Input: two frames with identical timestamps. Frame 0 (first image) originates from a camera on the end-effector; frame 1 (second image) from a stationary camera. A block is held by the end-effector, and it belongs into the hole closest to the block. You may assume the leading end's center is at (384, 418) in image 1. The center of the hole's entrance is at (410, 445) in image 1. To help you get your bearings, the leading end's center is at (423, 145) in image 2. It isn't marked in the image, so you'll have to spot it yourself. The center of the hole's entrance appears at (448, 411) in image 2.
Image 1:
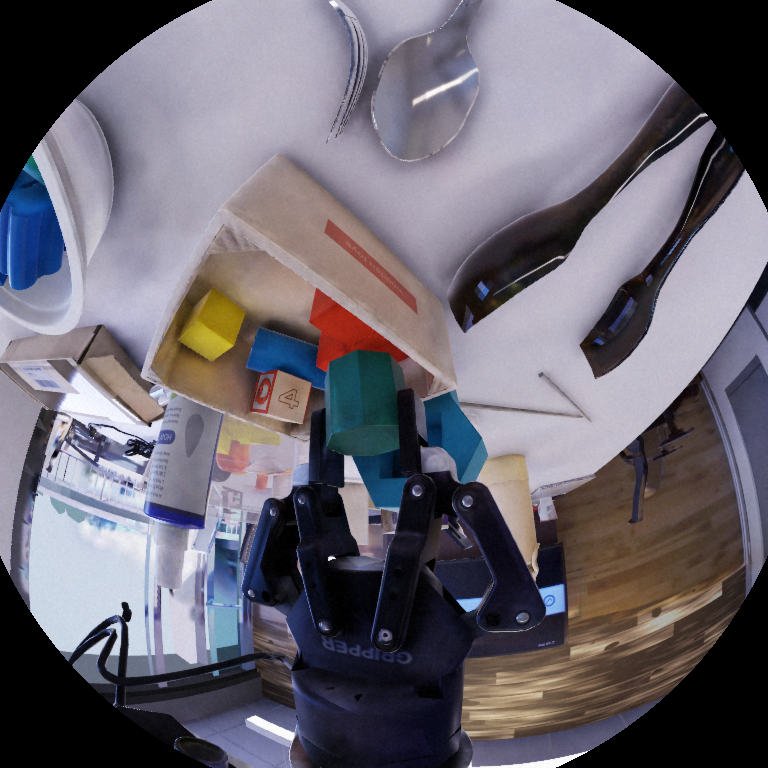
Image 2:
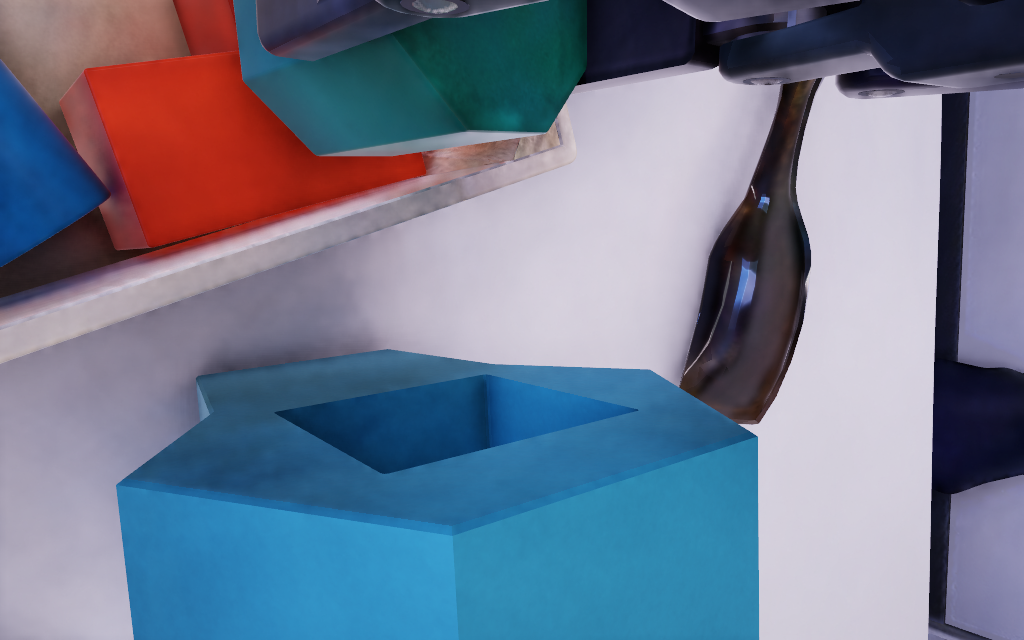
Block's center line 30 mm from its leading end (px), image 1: (355, 397)
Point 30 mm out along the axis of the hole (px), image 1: (393, 430)
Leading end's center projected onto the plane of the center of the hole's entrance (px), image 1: (410, 442)
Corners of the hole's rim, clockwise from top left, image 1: (382, 419), (441, 411), (442, 475), (379, 478)

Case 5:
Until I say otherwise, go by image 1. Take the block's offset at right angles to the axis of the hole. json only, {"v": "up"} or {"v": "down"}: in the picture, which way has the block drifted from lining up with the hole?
{"v": "up"}

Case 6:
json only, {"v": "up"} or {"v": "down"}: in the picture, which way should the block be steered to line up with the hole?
{"v": "down"}
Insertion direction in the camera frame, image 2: [0.05, 0.99, 0.11]
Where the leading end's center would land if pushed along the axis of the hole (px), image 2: (439, 408)
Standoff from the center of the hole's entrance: 42.6 mm
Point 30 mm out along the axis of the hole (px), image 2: (437, 225)
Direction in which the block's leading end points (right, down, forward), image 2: [0.06, 0.98, 0.17]

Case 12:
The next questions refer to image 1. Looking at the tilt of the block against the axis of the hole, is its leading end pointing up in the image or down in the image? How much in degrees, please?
Up, 2°

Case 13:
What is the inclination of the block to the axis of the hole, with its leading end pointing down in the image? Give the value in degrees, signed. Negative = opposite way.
-2
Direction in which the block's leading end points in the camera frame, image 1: [0.45, 0.43, 0.78]

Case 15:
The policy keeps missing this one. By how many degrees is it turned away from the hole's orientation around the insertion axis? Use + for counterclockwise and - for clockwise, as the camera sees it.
10°

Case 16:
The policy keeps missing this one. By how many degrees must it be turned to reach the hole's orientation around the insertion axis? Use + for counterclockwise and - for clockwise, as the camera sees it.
-10°

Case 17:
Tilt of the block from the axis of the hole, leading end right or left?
Right

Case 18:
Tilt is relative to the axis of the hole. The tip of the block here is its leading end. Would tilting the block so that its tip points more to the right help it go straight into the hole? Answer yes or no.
no
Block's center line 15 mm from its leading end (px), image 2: (415, 46)

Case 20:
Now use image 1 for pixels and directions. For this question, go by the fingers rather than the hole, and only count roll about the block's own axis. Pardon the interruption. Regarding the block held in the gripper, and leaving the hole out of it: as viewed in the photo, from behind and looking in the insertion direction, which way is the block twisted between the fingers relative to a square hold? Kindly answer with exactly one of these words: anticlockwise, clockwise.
anticlockwise
